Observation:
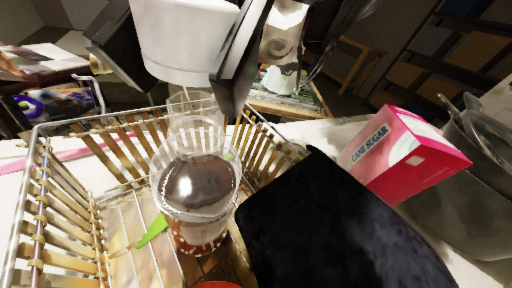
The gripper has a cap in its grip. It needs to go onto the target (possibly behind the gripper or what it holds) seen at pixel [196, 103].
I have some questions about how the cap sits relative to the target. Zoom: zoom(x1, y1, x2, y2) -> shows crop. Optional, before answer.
zoom(70, 0, 320, 250)
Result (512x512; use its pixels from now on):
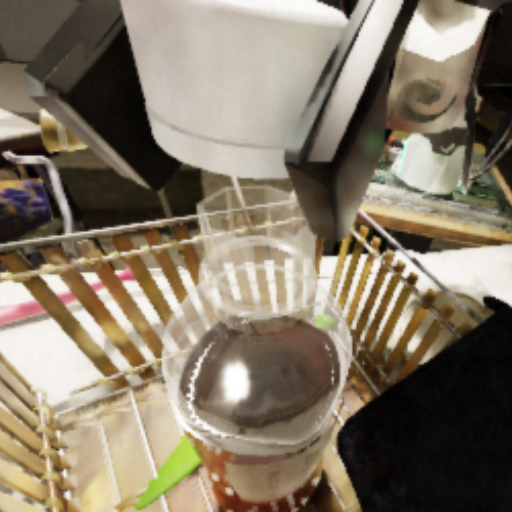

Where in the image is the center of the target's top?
(259, 211)

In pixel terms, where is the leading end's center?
(254, 137)

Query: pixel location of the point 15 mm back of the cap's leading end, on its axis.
(245, 30)

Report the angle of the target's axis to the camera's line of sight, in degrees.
58.9°

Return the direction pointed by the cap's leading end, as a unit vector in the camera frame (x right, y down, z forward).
[-0.18, 0.70, 0.69]

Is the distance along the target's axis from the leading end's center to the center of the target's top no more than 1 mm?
no

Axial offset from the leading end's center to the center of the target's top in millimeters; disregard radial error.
19 mm

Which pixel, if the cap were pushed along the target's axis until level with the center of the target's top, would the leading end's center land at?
(259, 228)

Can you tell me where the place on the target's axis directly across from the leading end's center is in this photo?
(254, 123)

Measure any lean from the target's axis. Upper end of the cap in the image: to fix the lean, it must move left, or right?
right

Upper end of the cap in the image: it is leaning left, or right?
left

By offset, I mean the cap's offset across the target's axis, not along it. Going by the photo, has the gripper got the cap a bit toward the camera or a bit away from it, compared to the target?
A bit toward the camera, 7 mm.

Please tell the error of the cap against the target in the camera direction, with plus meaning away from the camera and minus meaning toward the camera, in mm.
-7 mm

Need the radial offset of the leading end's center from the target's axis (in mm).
7 mm
